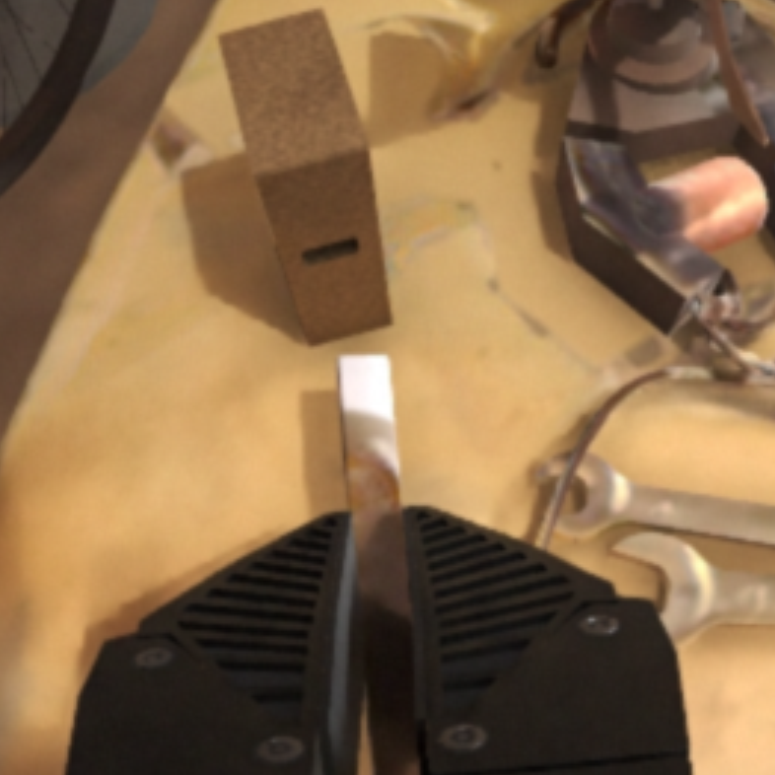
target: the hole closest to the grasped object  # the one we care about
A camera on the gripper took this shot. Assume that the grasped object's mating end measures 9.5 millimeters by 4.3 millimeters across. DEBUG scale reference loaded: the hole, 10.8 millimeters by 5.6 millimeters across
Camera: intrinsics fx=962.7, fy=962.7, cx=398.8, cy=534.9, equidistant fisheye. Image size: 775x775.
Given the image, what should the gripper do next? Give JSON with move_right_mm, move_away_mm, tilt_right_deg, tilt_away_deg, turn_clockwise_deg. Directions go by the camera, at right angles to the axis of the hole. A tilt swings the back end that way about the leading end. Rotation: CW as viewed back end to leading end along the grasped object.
{"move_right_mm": 0.0, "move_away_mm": -6.3, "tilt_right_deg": 10, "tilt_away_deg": 0, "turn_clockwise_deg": -10}

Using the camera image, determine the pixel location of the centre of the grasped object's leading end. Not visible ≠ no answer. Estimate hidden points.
(362, 360)

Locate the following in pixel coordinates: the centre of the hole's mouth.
(330, 252)

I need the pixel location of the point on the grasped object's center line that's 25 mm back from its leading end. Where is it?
(373, 490)

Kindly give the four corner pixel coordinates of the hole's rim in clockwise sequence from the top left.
(300, 252), (357, 236), (360, 252), (304, 267)

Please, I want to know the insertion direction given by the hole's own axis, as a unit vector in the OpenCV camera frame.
[-0.26, -0.93, 0.25]

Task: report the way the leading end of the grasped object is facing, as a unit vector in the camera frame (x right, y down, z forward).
[-0.09, -0.97, 0.24]

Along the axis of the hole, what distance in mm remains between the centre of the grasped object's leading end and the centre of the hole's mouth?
20.4 mm

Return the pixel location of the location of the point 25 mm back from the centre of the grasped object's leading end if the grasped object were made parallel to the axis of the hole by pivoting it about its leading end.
(397, 485)

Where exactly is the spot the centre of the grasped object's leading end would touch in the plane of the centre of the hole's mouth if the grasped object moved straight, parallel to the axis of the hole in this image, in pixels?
(335, 268)
